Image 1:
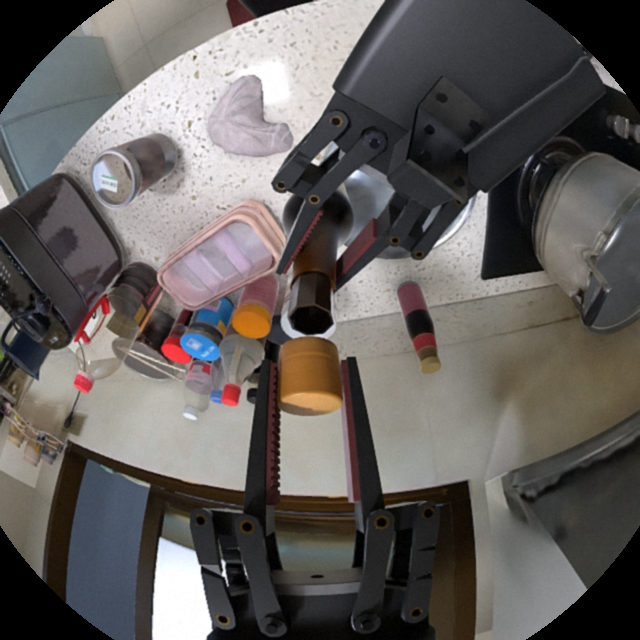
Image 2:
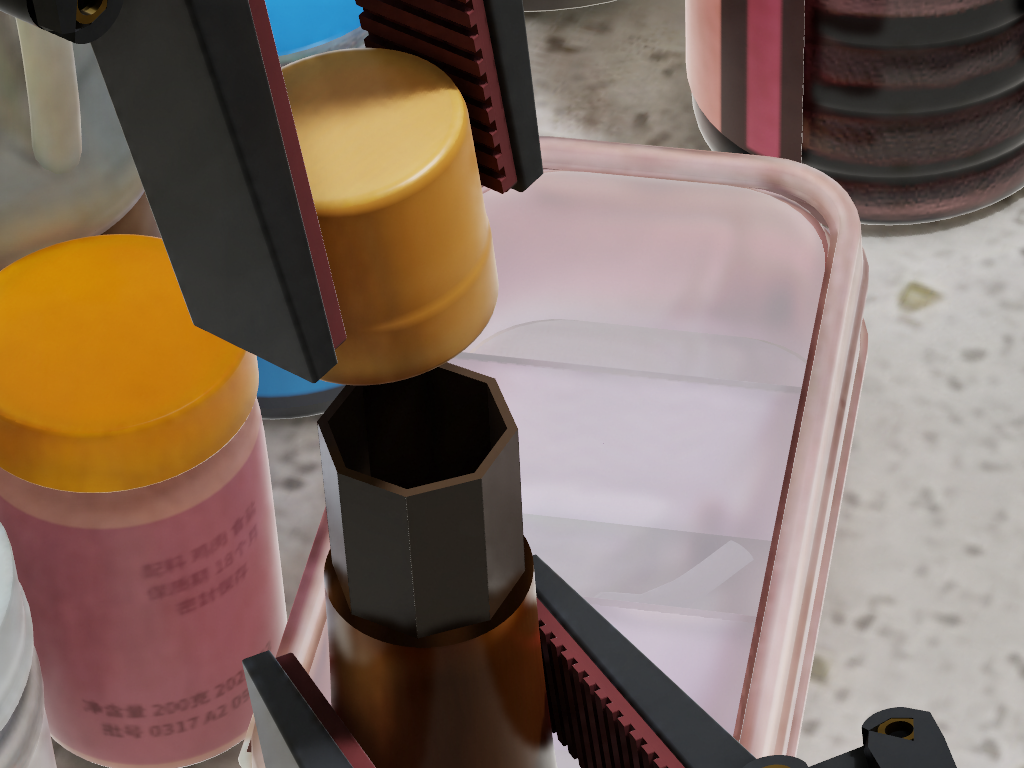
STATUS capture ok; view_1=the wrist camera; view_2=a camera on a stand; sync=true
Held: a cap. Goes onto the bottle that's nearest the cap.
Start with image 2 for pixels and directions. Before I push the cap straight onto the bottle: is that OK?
Not yet. Tilt the cap's rear end 6° right, pivoting on its leading end. Move the cap 3.5 mm right and 3.4 mm toward the camera. Then slide it straight on.
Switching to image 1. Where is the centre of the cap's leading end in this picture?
(308, 352)
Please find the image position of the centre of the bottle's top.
(310, 320)
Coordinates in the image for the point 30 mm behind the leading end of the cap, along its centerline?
(310, 402)
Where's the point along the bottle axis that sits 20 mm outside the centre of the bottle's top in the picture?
(308, 347)
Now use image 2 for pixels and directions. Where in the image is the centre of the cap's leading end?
(381, 303)
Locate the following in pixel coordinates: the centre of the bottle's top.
(416, 424)
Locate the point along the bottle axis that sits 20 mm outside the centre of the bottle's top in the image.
(408, 318)
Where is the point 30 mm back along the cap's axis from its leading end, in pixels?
(342, 137)
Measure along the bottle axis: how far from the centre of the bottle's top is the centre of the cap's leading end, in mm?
20.1 mm
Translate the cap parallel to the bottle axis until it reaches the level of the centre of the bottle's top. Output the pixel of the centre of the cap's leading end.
(390, 409)
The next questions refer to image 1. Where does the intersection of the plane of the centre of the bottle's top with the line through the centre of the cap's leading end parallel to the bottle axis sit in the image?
(310, 326)
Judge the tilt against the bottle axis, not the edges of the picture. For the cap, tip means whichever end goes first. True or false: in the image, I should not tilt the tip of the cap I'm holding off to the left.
True
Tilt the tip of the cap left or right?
Right
